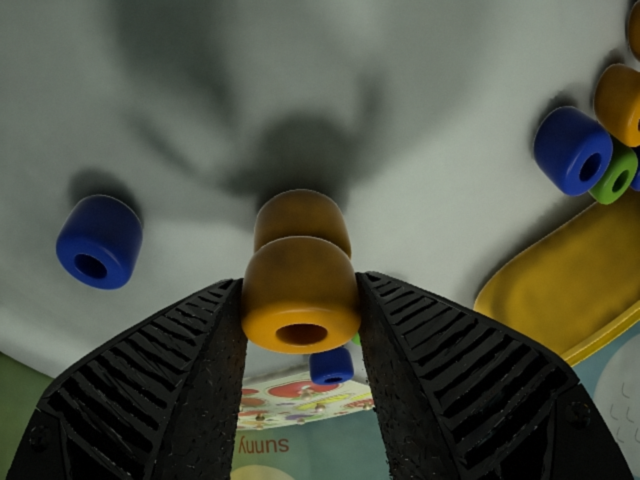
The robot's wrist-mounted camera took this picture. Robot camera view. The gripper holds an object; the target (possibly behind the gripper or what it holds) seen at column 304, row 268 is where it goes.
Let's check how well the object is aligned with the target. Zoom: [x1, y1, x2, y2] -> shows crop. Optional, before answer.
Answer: [180, 200, 360, 380]
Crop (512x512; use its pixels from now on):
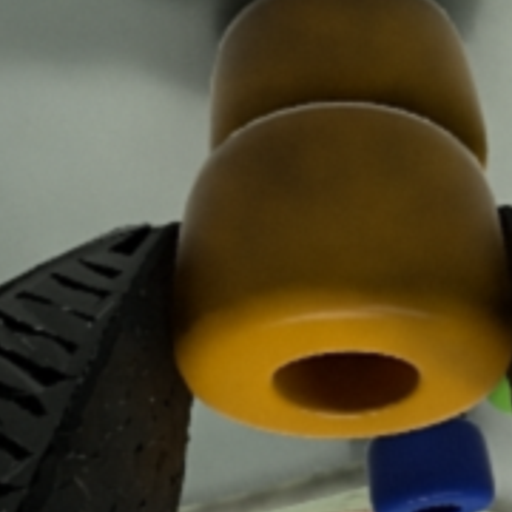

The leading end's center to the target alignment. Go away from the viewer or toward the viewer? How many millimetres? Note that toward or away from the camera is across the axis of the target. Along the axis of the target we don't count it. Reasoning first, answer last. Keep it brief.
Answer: Leading end at (339, 194), target at (353, 193)
Gap along the axis ≈ 2.4 mm
Pushed straight on, it lands at (337, 174)
Its miss has a component of 21.1 px toward the viewer
Scale that way ≈ 6.51 px/mm
Offset = 21.1 / 6.51 = 3.2 mm
So: 3.2 mm away

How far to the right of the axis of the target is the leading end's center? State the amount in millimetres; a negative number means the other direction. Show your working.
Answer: Leading end at (339, 194), target at (353, 193)
Gap along the axis ≈ 2.4 mm
Pushed straight on, it lands at (337, 174)
Its miss has a component of 13.9 px to the left
Scale that way ≈ 10.54 px/mm
Offset = 13.9 / 10.54 = 1.3 mm
So: -1.3

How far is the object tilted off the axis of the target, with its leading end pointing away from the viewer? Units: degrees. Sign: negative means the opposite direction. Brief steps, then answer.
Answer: Leading end at (339, 194)
10 mm back along its center line: (342, 288)
If it were straight, that would be at (349, 288)
The difference has a component of 0.4 px toward the viewer
At about 6.08 px/mm, that's 0.4 / 6.08 = 0.1 mm
Its tail end leans asin(0.1 / 10) = 1° that way, so its leading end points away from the viewer
So: 1
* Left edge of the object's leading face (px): (196, 202)
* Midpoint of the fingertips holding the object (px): (341, 244)
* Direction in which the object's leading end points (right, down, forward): [-0.07, -0.73, 0.68]
